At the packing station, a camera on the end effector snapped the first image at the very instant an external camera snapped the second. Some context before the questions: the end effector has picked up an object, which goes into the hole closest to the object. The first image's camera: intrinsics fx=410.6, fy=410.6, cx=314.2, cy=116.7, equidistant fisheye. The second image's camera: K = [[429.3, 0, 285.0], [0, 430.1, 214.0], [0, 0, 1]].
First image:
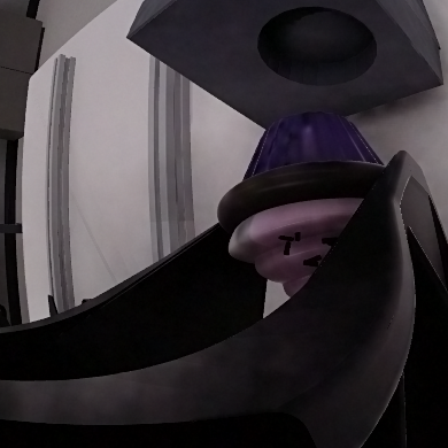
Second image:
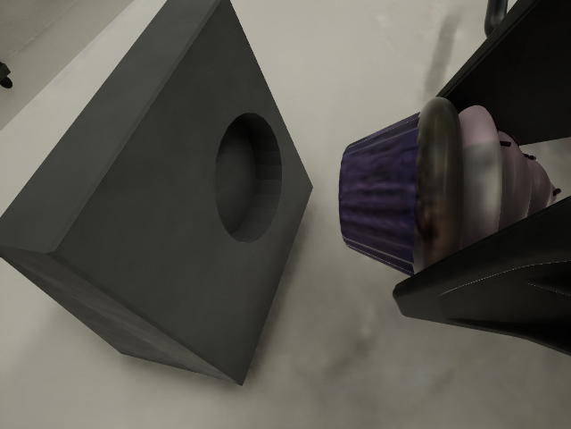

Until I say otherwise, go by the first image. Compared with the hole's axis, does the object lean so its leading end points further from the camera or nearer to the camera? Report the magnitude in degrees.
1.2° further

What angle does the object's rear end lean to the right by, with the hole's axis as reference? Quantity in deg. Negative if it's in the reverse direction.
10.1

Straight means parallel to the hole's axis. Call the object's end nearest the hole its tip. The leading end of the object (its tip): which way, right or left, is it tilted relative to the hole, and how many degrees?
Left, 10.1°

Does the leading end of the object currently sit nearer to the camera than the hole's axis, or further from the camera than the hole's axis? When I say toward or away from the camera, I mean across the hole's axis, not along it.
Further

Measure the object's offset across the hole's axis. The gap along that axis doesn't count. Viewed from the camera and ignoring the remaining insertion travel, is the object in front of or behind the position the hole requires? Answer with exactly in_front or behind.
behind
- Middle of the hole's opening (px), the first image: (316, 50)
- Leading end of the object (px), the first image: (308, 135)
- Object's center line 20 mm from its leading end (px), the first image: (315, 195)
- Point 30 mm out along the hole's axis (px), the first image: (310, 125)
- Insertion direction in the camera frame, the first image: [0.07, -0.85, 0.52]
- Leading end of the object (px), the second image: (346, 196)
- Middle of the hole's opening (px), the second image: (252, 178)
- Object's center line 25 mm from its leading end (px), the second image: (437, 196)
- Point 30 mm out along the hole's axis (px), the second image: (342, 183)
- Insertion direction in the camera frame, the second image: [-0.89, -0.08, 0.44]
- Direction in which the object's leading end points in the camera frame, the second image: [-0.96, -0.01, 0.29]
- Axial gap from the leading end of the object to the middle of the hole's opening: 31.3 mm
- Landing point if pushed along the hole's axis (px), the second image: (252, 190)
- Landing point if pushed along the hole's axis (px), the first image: (315, 57)

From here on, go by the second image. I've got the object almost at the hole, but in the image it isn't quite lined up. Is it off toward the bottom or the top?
bottom

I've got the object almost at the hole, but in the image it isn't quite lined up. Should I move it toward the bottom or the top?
top
